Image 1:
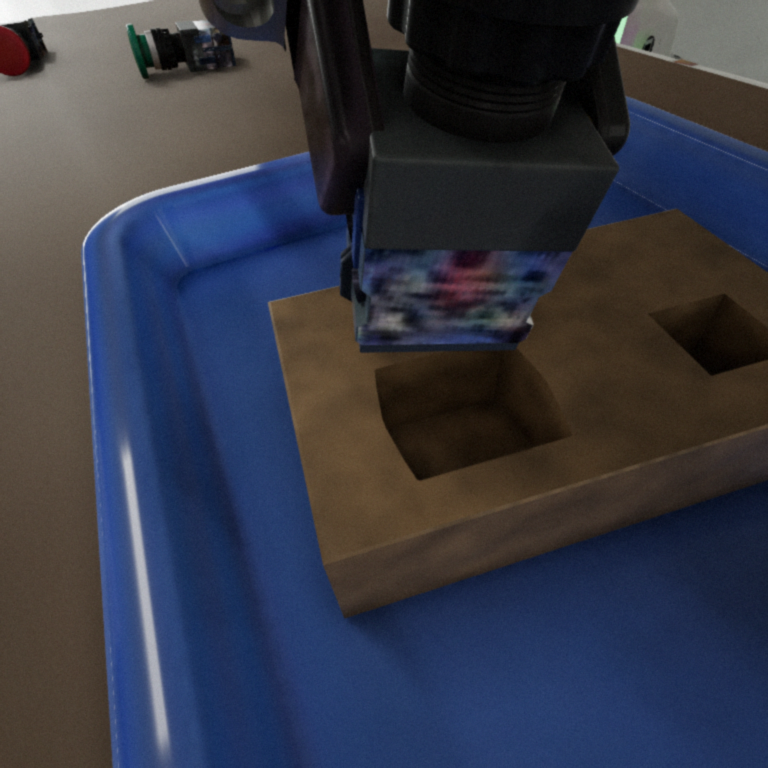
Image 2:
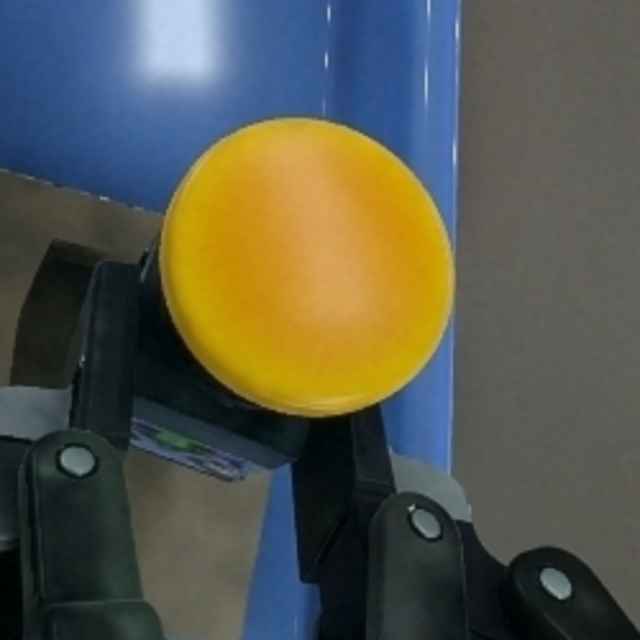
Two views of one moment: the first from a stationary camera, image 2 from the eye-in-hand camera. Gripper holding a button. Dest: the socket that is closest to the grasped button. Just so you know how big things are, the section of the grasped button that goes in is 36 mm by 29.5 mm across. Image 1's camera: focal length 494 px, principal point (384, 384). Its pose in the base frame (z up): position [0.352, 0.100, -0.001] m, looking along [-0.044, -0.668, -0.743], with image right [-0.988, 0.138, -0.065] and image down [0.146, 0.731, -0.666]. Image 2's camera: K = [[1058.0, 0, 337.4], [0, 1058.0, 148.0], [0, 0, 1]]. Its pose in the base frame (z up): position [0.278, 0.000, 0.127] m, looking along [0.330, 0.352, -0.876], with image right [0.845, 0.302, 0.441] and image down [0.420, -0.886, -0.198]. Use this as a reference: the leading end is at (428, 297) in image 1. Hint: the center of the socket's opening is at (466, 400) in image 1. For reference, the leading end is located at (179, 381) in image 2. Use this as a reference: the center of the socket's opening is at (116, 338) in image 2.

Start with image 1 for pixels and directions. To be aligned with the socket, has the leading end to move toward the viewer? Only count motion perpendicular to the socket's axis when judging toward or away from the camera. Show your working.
Image 1: leading end at (428, 297), socket at (466, 400)
Image 2: leading end at (179, 381), socket at (116, 338)
Let g be the gap along the axis, d the offset away from image 1's camera, and s the offset to the right in image 1
s ≈ -9.2 mm
In image 1 it looks 20.0 mm out along the axis: 0.64 g + 0.76 d + 0.05 s = 20.0
In image 2 it looks 10.3 mm out along the axis: 0.25 g - 0.67 d - 0.69 s = 10.3
Solving: g = 27.0 mm, d = 4.2 mm
Answer: yes
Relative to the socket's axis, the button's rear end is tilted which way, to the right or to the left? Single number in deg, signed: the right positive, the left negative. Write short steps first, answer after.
Leading end at (428, 297)
30 mm back along its center line: (463, 159)
If it were straight, that would be at (428, 146)
The difference has a component of 35.5 px to the right
At about 6.48 px/mm, that's 35.5 / 6.48 = 5.5 mm
Its rear end leans asin(5.5 / 30) = 11° that way, so its leading end points to the left
Answer: 11
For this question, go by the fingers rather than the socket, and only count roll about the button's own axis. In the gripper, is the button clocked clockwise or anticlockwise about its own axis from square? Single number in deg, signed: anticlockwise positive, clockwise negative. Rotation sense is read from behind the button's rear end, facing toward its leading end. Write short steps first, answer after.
Across its leading end, its midline runs from (342, 297) to (509, 297)
Square in the fingers, that would run from (344, 309) to (505, 287)
So it's rolled about 10° clockwise
Answer: -10
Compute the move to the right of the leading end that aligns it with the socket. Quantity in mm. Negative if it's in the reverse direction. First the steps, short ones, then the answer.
Leading end at (428, 297), socket at (466, 400)
Gap along the axis ≈ 26.7 mm
Pushed straight in, it lands at (428, 385)
Its miss has a component of 38.7 px to the left
Scale that way ≈ 4.22 px/mm
Offset = 38.7 / 4.22 = 9.2 mm
Answer: 9.2
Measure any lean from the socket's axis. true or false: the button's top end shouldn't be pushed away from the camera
false
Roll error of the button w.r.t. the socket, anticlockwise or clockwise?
clockwise
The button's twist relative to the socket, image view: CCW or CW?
CW
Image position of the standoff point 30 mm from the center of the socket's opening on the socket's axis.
(475, 298)
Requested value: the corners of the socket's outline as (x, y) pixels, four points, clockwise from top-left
(365, 371), (512, 334), (582, 433), (406, 484)
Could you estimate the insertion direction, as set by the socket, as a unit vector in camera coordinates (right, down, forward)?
[0.07, 0.67, 0.74]
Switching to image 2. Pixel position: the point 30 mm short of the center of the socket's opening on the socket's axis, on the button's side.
(159, 332)
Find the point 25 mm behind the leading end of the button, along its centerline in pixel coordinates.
(213, 350)
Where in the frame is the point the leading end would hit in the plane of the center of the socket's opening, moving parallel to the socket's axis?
(139, 381)
